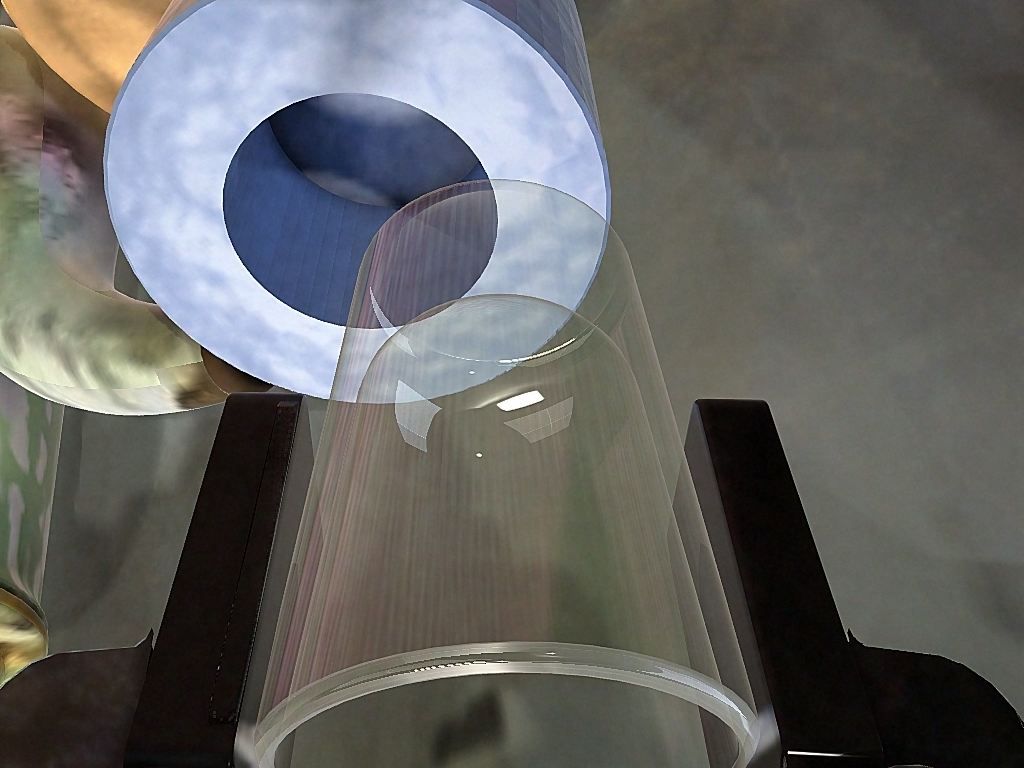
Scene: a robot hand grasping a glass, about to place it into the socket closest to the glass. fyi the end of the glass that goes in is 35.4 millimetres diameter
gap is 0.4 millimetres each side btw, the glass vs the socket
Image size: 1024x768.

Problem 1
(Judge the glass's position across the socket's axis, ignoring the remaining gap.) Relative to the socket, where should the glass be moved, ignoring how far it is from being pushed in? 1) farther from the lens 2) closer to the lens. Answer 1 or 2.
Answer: 1
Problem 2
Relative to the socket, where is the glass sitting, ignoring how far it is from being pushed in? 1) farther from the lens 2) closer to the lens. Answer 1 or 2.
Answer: 2
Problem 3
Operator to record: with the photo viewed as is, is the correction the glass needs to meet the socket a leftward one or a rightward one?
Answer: Leftward
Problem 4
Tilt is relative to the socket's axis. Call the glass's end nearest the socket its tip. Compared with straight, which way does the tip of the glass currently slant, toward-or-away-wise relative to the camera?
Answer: Toward the camera
